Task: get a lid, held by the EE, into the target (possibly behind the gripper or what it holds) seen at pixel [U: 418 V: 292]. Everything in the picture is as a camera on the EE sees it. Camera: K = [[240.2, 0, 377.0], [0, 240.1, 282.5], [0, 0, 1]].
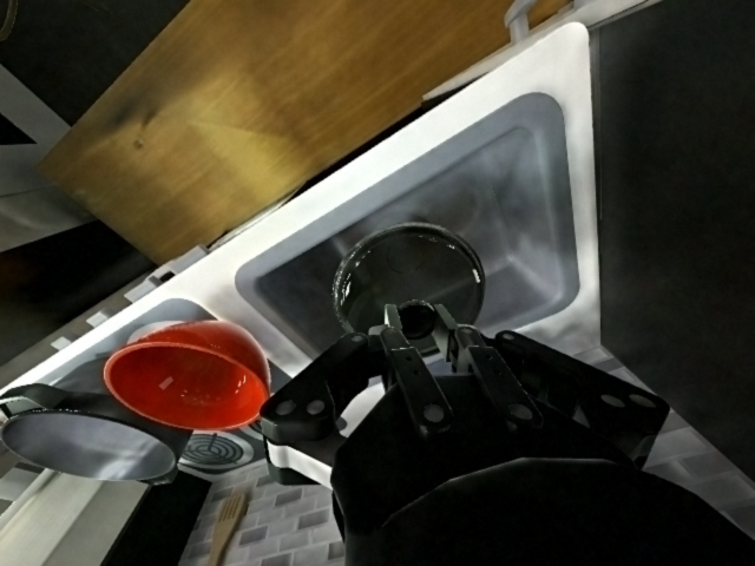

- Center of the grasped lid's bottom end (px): (408, 297)
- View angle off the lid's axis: 31°
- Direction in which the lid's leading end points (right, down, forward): [-0.02, -0.44, 0.90]
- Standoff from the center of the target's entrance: 11 mm
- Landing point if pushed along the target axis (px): (406, 289)

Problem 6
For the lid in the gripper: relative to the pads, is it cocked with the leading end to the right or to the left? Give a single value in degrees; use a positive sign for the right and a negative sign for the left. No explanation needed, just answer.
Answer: 1

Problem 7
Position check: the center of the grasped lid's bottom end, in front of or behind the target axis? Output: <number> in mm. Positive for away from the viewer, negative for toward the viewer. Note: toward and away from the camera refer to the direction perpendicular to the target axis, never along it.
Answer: -7

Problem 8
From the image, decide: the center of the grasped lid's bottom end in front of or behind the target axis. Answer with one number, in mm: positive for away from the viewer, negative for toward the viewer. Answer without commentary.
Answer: -7

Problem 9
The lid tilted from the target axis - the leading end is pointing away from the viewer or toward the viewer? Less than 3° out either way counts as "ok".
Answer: Away

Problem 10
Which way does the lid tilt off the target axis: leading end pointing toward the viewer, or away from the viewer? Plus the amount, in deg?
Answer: 7° away
